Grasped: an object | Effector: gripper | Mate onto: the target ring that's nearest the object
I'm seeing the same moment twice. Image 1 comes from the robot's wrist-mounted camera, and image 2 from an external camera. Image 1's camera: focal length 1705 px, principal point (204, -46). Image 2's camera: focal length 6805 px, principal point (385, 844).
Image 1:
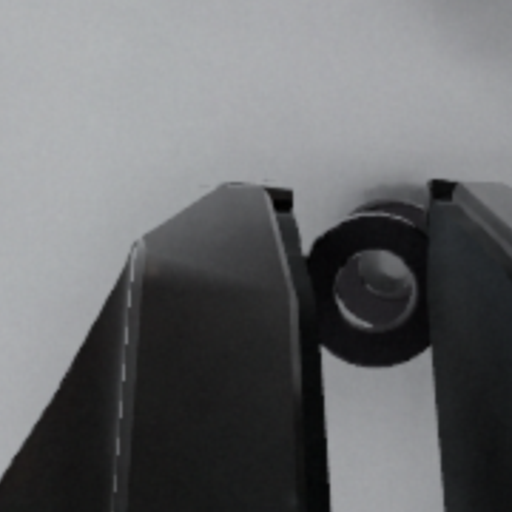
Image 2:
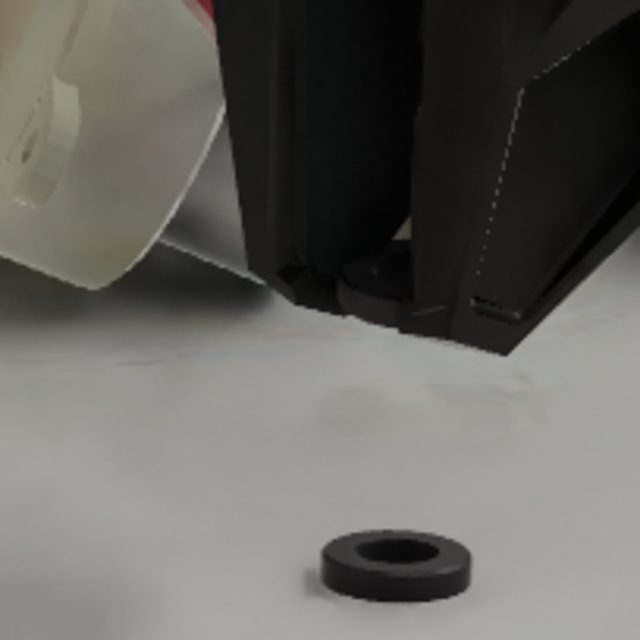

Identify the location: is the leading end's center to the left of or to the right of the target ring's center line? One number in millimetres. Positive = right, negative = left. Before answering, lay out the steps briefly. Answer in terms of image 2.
Leading end at (415, 300), target ring at (396, 550)
Gap along the axis ≈ 17.6 mm
Pushed straight on, it lands at (407, 578)
Its miss has a component of 11.9 px right
Scale that way ≈ 16.13 px/mm
Offset = 11.9 / 16.13 = 0.7 mm
So: 0.7
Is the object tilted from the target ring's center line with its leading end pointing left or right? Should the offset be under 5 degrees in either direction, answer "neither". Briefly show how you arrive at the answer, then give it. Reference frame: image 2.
Leading end at (415, 300)
10 mm back along its center line: (415, 145)
If it were straight, that would be at (420, 138)
The difference has a component of 5.4 px left
At about 16.62 px/mm, that's 5.4 / 16.62 = 0.3 mm
Its rear end leans asin(0.3 / 10) = 2° that way, so its leading end points right
So: neither
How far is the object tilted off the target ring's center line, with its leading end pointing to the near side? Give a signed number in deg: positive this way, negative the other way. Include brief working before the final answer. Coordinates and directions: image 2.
If it were straight, the object would be seen about 75° from end-on
It's seen about 67° from end-on
Its rear end leans 75 - 67 = 8° to the near side, so its leading end points to the far side
So: -8
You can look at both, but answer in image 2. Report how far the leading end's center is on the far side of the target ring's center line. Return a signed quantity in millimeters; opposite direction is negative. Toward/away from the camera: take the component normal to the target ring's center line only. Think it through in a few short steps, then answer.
Image 2: leading end at (415, 300), target ring at (396, 550)
Image 1: leading end at (372, 287), target ring at (394, 266)
Let g be the gap along the axis, d the offset away from image 2's camera, and s the offset to the right in image 2
s ≈ 0.7 mm
In image 2 it looks 15.2 mm out along the axis: 0.96 g + 0.29 d = 15.2
In image 1 it looks 0.2 mm out along the axis: 0.31 g + 0.93 d + 0.19 s = 0.2
Solving: g = 17.6 mm, d = -5.8 mm
So: -5.8
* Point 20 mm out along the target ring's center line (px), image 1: (453, 348)
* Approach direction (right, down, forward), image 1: [-0.07, -0.07, 0.99]
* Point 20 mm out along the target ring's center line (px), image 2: (405, 237)
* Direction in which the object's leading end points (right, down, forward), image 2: [0.01, 0.88, 0.47]
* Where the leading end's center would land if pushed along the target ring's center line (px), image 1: (331, 223)
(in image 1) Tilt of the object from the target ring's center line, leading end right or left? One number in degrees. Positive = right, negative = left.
5
